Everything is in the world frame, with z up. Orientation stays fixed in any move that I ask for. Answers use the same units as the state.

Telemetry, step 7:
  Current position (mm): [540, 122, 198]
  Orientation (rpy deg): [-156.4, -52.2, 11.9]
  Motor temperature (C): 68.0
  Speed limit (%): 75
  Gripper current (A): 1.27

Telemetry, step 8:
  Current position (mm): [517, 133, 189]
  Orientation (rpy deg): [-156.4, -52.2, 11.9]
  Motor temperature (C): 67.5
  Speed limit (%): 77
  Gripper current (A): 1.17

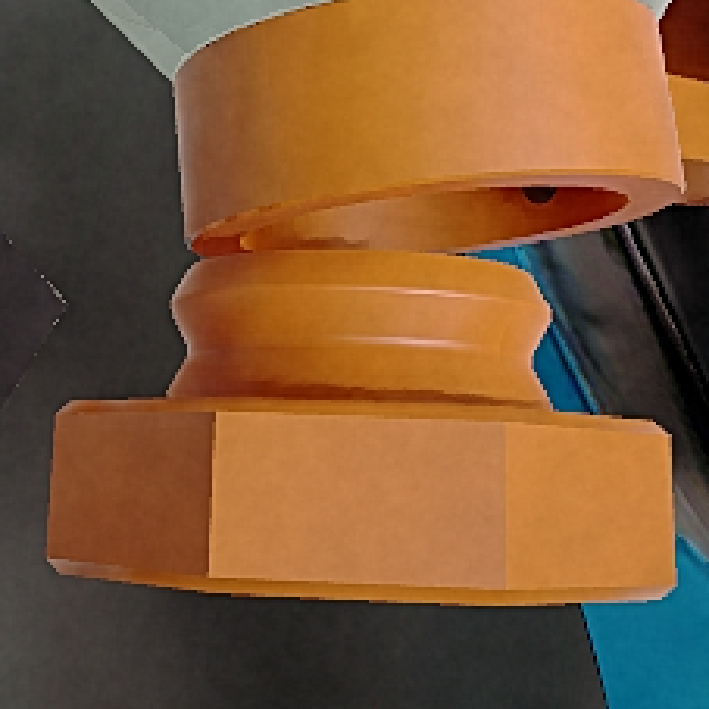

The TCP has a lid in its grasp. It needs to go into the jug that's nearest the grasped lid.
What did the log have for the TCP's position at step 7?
[540, 122, 198]
